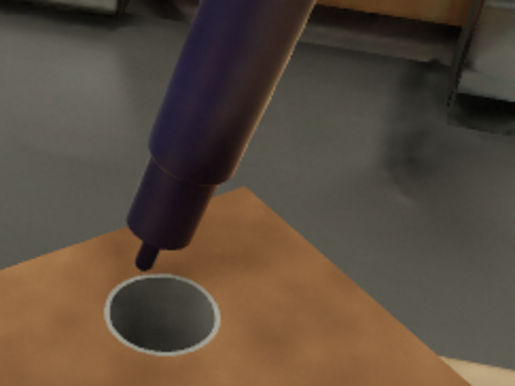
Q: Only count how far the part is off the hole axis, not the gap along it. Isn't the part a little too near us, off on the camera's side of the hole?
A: No
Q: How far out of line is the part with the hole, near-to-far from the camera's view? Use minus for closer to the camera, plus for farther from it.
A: +5.9 mm
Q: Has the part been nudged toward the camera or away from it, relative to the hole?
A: Away from it
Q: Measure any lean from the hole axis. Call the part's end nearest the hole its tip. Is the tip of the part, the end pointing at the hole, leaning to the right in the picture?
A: No
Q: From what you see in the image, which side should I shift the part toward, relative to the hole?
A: The right
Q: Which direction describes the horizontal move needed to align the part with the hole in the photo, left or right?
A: Right
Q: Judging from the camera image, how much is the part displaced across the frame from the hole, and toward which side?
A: 3.3 mm toward the left
